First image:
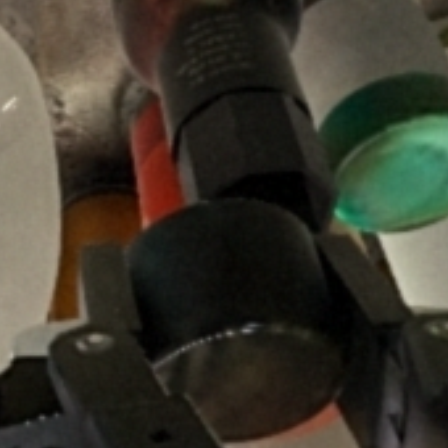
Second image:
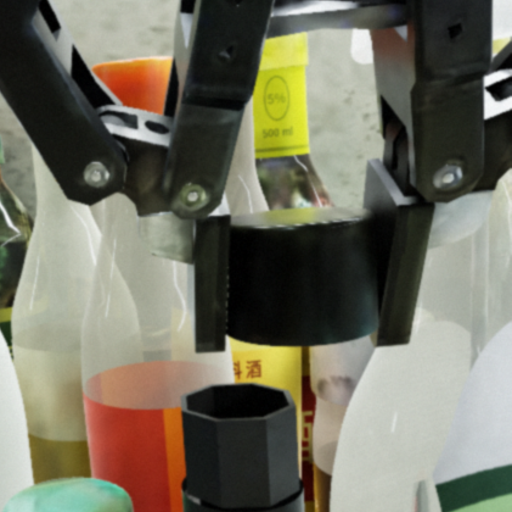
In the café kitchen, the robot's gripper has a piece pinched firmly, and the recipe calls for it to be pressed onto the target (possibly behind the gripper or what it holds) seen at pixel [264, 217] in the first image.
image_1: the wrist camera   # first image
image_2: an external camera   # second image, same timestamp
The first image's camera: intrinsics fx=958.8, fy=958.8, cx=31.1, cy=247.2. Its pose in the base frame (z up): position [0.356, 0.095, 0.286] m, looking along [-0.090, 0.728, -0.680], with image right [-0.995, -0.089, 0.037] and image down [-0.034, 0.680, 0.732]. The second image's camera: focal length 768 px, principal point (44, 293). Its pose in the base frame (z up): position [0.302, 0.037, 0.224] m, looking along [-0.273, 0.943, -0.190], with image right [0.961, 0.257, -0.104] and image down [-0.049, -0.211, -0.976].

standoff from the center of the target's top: 20.1 mm
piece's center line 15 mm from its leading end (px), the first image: (229, 337)
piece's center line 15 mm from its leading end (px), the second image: (295, 262)
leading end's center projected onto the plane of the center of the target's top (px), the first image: (196, 187)
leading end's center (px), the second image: (298, 327)
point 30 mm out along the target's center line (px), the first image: (299, 341)
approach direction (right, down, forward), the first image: [-0.04, -0.73, 0.68]
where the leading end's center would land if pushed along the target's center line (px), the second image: (302, 410)

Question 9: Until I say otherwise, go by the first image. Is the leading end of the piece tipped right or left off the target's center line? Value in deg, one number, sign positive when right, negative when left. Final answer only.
0.0
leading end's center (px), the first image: (214, 267)
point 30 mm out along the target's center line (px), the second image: (229, 281)

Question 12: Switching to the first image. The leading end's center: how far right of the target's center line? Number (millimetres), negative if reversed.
-10.9

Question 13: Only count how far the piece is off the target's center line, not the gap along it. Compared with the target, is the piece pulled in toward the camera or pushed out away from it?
Pulled in

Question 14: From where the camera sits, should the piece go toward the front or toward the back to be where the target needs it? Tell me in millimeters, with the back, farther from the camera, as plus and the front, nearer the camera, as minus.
+12.7 mm
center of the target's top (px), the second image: (236, 400)
